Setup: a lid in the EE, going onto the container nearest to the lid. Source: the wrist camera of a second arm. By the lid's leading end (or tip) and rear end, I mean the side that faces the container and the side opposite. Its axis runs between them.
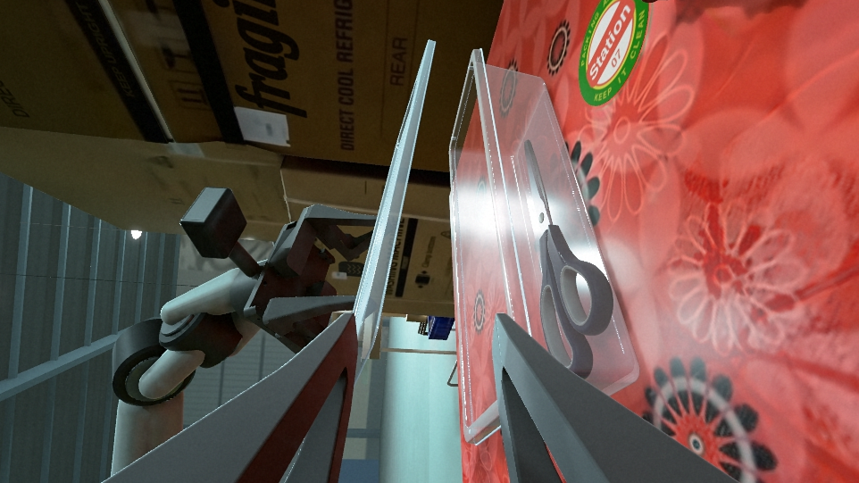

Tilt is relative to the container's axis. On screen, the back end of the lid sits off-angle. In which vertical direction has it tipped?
Up
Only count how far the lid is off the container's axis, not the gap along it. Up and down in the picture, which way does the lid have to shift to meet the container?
Down
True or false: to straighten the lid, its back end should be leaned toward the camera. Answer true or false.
false
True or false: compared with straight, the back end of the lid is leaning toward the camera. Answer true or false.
true
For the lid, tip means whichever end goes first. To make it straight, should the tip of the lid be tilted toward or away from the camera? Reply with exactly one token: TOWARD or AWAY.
TOWARD
